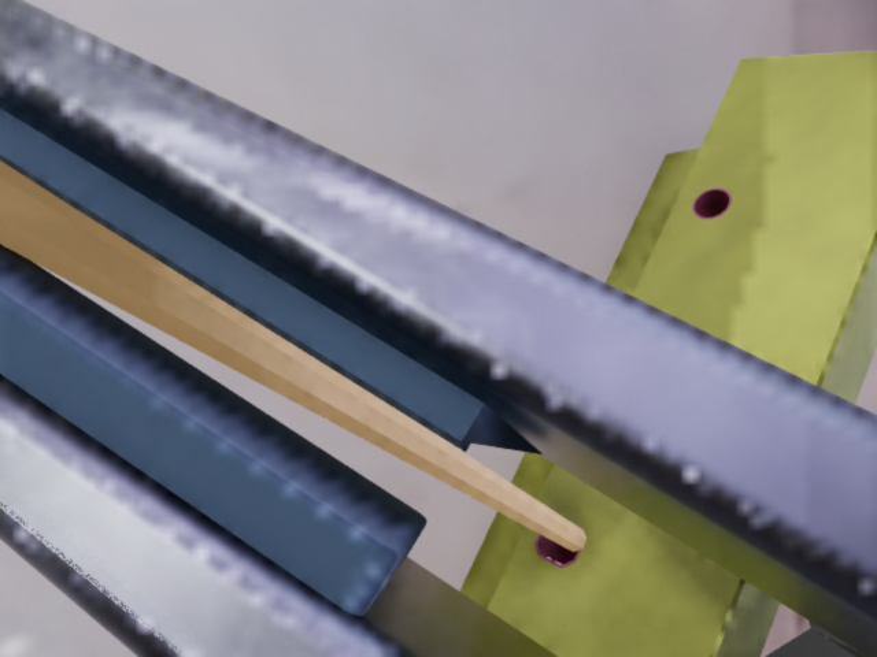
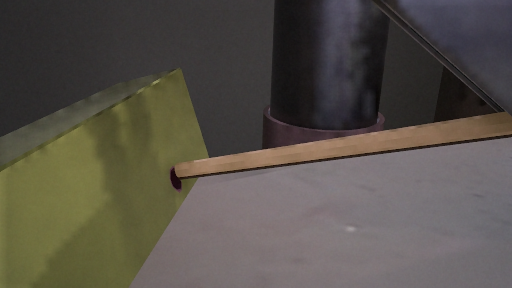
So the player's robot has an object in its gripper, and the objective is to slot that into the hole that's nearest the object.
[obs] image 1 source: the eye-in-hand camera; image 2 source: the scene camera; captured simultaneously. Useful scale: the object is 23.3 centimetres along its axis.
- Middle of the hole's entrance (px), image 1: (559, 543)
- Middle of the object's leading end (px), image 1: (572, 538)
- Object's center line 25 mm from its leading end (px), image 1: (502, 496)
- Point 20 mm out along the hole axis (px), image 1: (507, 517)
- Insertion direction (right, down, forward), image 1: [0.55, 0.44, 0.71]
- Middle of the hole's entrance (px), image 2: (175, 180)
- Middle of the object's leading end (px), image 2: (177, 172)
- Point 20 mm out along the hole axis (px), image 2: (233, 168)
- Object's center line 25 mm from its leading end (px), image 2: (253, 161)
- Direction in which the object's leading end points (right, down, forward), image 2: [-0.97, 0.15, 0.21]
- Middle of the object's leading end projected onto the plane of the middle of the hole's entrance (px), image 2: (170, 173)
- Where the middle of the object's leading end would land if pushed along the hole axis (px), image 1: (578, 541)

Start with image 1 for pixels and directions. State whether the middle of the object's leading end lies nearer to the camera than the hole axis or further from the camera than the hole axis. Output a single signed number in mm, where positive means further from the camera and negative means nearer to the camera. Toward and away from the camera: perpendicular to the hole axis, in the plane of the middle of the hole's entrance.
-3.3

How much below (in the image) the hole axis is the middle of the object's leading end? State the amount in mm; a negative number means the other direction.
-1.9

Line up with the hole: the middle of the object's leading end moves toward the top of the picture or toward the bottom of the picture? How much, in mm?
Down, 1.9 mm

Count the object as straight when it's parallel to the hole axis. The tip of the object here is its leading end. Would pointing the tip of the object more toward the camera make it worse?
Yes
